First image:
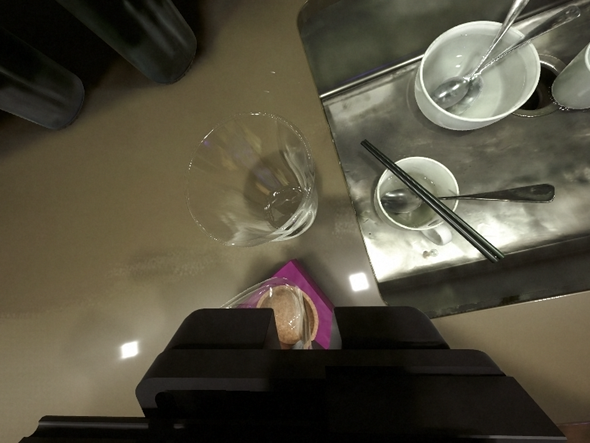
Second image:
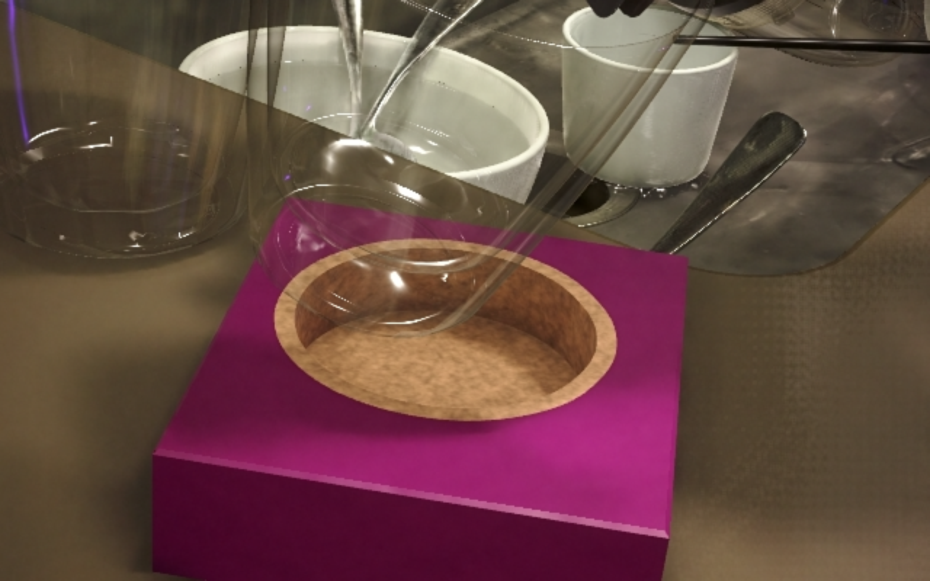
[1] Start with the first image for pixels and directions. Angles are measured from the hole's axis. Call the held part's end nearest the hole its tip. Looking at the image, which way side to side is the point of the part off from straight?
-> Left
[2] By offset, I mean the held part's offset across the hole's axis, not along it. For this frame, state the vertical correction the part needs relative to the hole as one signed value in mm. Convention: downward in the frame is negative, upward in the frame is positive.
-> -19 mm
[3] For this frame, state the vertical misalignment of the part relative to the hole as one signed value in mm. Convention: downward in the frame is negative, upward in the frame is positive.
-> +19 mm
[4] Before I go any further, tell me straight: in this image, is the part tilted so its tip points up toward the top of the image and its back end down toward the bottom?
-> Yes
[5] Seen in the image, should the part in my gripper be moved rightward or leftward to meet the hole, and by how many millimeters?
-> Rightward, 4 mm
